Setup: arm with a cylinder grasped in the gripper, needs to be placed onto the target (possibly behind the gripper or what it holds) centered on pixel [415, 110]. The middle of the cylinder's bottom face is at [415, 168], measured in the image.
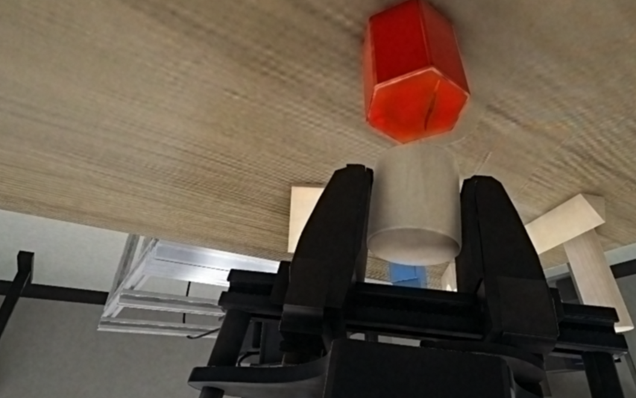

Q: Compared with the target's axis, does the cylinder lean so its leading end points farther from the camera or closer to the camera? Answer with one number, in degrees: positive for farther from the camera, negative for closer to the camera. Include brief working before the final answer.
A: Leading end at [415, 168]
30 mm back along its center line: [412, 248]
If it were straight, that would be at [426, 250]
The difference has a component of 1.9 px closer to the camera
At about 1.14 px/mm, that's 1.9 / 1.14 = 1.7 mm
Its back end leans asin(1.7 / 30) = 3° that way, so its leading end points farther from the camera
So: 3
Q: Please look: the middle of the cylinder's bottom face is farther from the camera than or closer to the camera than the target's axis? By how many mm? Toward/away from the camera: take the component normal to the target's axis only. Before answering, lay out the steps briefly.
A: Leading end at [415, 168], target at [415, 110]
Gap along the axis ≈ 25.0 mm
Pushed straight on, it lands at [408, 114]
Its miss has a component of 2.6 px farther from the camera
Scale that way ≈ 1.69 px/mm
Offset = 2.6 / 1.69 = 1.5 mm
So: 1.5 mm farther
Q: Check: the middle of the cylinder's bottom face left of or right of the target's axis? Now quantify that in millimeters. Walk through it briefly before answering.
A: Leading end at [415, 168], target at [415, 110]
Gap along the axis ≈ 25.0 mm
Pushed straight on, it lands at [408, 114]
Its miss has a component of 7.5 px left
Scale that way ≈ 2.62 px/mm
Offset = 7.5 / 2.62 = 2.9 mm
So: 2.9 mm left
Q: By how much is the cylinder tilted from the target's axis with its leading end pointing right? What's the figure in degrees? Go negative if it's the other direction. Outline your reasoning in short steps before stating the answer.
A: Leading end at [415, 168]
30 mm back along its center line: [412, 248]
If it were straight, that would be at [426, 250]
The difference has a component of 13.7 px left
At about 3.27 px/mm, that's 13.7 / 3.27 = 4.2 mm
Its back end leans asin(4.2 / 30) = 8° that way, so its leading end points right
So: 8
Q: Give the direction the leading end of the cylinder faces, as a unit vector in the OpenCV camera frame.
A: [0.12, -0.82, 0.56]
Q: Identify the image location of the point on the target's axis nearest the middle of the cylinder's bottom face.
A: [423, 165]
